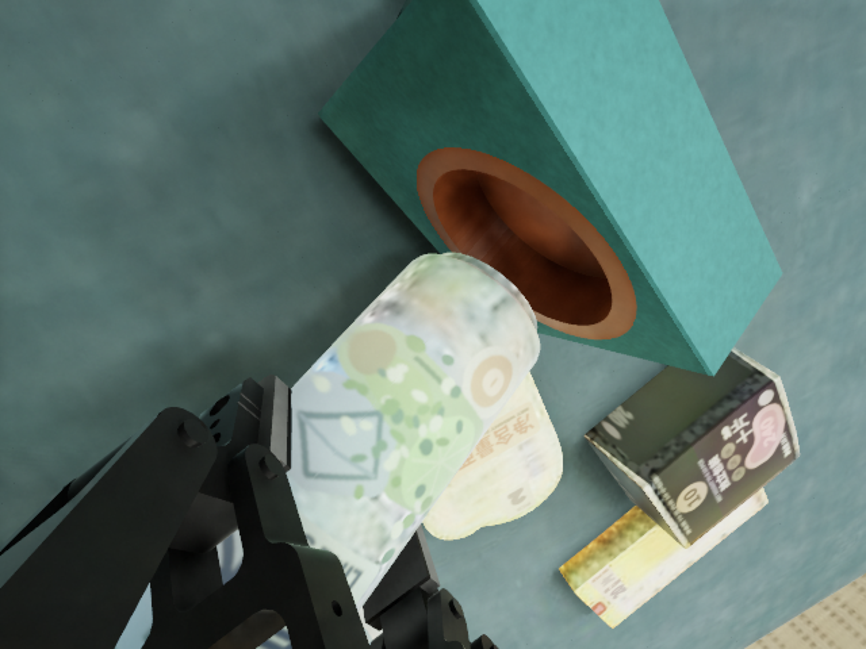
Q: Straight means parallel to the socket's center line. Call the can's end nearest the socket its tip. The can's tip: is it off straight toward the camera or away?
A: Away, by 9.1°.

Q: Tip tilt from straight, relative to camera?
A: 9.1° away from the camera.

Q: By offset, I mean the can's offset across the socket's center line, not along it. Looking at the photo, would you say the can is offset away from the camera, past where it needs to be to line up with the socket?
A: Yes
